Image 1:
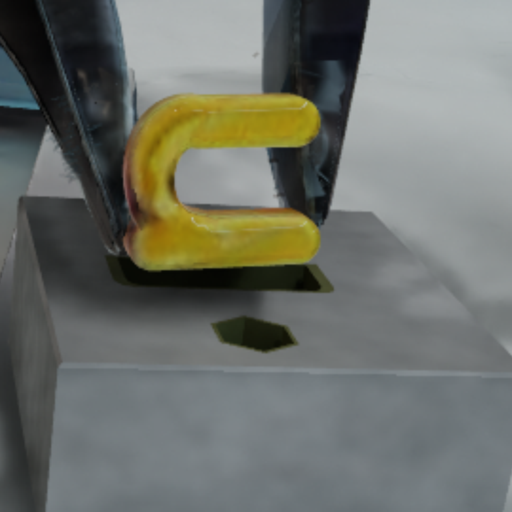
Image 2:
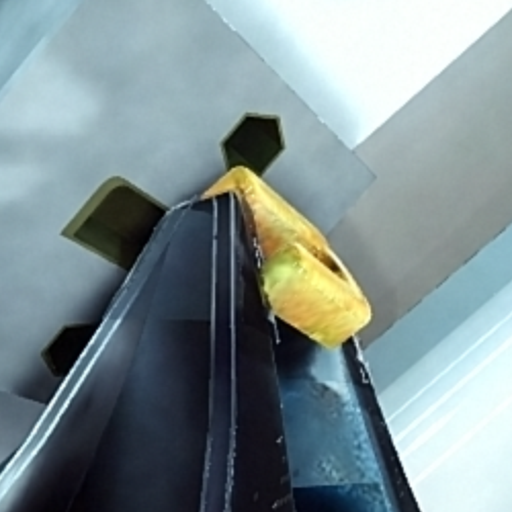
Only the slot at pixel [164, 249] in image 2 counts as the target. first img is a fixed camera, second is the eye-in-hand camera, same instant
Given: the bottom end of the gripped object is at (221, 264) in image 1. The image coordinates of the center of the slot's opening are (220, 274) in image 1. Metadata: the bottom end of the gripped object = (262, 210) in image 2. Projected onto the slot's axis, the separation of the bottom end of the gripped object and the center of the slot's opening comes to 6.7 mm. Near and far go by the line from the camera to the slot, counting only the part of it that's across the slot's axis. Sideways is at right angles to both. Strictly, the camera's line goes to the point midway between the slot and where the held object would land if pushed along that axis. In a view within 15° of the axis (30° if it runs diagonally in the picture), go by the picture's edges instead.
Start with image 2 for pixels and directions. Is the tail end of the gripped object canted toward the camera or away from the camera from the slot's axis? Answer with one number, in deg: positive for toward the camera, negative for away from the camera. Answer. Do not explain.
-7
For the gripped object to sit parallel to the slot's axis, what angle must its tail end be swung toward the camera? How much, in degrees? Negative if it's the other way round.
+7
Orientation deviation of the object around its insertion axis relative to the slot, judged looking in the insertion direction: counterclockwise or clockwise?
clockwise
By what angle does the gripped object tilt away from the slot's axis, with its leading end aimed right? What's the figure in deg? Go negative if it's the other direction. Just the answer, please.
+7
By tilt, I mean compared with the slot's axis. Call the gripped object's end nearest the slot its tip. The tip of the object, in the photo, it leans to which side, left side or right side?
right
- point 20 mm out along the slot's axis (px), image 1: (238, 133)
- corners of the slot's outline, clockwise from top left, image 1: (117, 257), (305, 264), (325, 291), (127, 284)
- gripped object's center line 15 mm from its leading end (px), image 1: (221, 146)
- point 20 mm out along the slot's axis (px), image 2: (221, 333)
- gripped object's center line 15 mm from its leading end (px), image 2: (311, 284)
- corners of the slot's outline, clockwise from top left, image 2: (118, 180), (241, 260), (201, 306), (71, 237)
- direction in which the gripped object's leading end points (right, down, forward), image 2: [-0.41, -0.64, 0.65]
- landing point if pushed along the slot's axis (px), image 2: (241, 189)
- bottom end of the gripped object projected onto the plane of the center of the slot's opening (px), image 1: (215, 313)
